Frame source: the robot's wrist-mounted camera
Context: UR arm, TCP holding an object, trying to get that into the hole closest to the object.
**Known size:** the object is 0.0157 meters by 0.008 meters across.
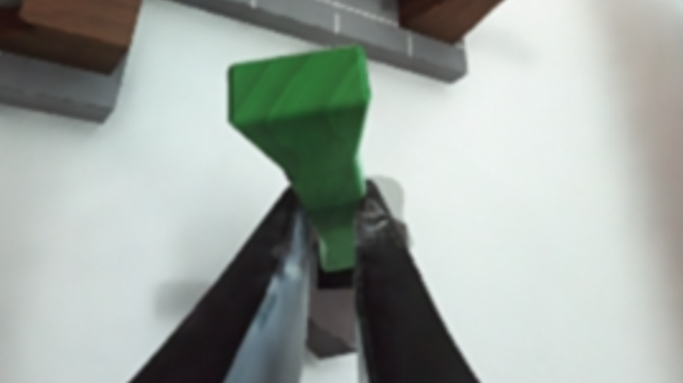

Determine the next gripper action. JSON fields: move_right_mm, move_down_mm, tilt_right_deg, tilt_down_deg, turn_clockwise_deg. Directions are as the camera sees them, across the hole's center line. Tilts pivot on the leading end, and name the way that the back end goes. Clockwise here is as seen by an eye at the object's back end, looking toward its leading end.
{"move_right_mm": -2.0, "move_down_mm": 2.5, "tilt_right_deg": 0, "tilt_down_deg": 2, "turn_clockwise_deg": 7}
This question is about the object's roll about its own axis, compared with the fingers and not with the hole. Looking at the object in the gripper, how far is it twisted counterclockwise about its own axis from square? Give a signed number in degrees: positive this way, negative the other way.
7
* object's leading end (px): [356, 247]
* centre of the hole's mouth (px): [348, 263]
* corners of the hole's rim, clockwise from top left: [310, 241], [386, 238], [388, 287], [308, 289]
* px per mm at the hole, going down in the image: 4.8
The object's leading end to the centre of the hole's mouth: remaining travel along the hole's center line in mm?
Unclear when looking along the axis: roughly 0 to 11 mm. A look from the side would settle it.
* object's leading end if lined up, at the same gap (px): [346, 260]
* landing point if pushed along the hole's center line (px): [357, 251]
